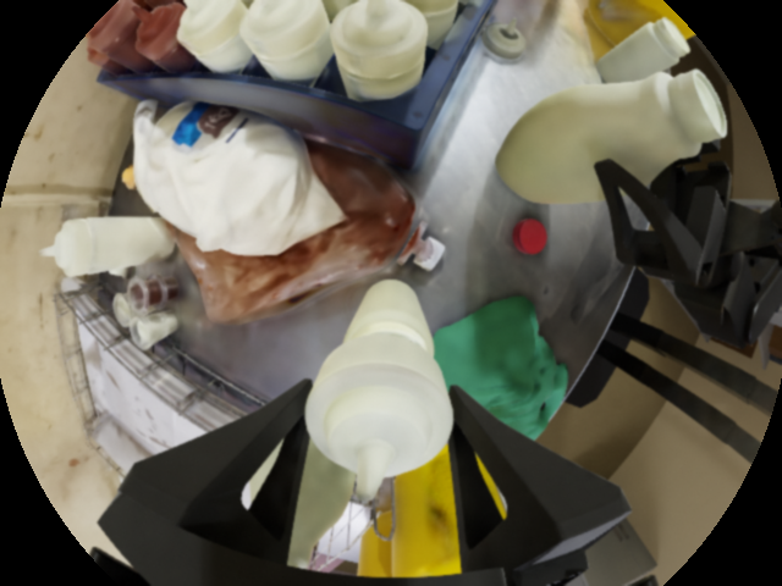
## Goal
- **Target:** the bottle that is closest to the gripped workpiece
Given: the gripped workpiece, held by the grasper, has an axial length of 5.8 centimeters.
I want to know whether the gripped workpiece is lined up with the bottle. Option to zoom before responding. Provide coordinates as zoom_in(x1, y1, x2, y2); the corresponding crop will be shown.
zoom_in(180, 170, 550, 540)
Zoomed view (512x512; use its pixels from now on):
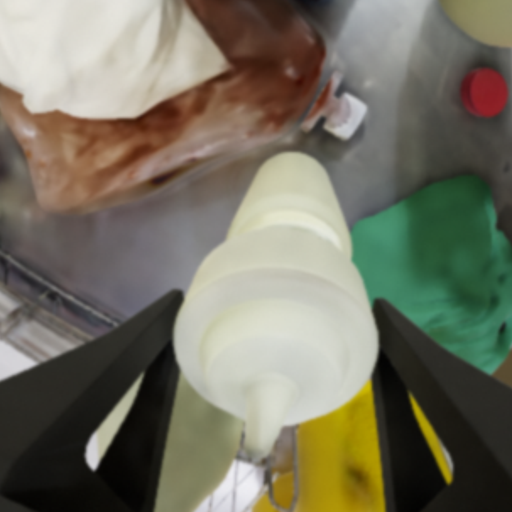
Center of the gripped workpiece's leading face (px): [278, 309]
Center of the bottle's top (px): [286, 283]
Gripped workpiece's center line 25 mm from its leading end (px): [274, 361]
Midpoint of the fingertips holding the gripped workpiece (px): [277, 312]
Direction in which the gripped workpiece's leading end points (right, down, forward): [0.00, -0.20, 0.98]
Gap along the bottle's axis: 31.7 mm
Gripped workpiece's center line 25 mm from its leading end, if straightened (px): [273, 361]
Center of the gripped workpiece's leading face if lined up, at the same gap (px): [284, 329]
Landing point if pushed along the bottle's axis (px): [281, 265]

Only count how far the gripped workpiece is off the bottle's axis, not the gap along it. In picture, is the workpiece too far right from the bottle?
No

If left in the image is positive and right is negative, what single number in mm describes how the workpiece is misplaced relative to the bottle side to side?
+2.4 mm

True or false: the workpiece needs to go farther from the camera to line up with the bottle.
True

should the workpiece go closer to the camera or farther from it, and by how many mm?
farther from the camera, 7.4 mm

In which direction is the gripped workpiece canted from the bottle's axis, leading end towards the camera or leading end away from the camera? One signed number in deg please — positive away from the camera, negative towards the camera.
-0.2
